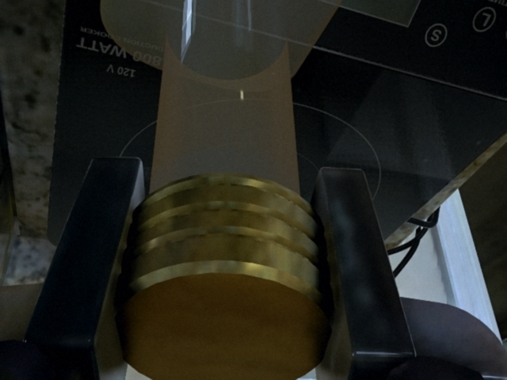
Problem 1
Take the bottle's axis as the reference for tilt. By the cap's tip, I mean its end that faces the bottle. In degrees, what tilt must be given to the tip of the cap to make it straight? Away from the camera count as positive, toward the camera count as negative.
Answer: -13°
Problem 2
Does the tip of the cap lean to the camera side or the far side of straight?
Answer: It leans to the far side, by 13°.
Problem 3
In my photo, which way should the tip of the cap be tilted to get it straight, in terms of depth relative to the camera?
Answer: Toward the camera
